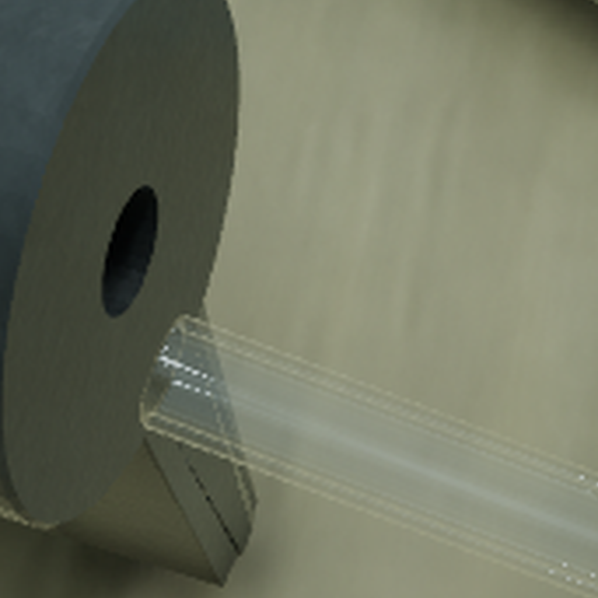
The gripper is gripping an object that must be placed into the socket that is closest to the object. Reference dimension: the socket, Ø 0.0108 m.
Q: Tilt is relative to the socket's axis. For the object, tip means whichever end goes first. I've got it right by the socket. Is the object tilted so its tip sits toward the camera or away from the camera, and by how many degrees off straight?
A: Tip toward the camera, 5.6°
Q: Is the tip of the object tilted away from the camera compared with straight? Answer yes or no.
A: no
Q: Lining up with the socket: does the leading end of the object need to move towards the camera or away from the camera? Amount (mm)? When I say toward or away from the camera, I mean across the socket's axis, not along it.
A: 1 mm towards
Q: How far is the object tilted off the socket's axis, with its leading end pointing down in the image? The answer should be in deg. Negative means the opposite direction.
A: -4.2
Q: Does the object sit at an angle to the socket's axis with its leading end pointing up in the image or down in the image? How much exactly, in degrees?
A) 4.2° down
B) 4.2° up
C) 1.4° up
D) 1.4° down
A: B
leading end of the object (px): [162, 370]
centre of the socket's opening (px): [130, 251]
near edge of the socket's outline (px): [109, 243]
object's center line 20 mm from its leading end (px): [396, 459]
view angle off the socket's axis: 71.2°
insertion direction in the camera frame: [-0.94, -0.29, 0.15]
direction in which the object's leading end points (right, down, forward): [-0.93, -0.36, 0.04]
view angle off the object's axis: 78.4°
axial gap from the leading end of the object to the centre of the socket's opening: 5 mm
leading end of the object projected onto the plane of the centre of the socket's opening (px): [105, 352]
